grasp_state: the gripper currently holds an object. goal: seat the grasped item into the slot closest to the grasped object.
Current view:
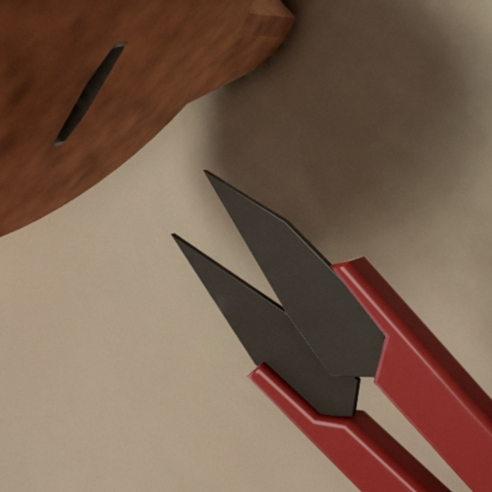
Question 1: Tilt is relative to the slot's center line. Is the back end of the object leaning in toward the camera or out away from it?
toward
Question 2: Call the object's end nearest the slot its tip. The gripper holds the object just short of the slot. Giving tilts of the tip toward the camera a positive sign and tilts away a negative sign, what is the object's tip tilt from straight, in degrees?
-14°
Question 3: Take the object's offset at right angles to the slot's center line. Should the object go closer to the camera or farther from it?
Farther
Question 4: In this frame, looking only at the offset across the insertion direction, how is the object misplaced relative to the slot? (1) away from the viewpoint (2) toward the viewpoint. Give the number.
2
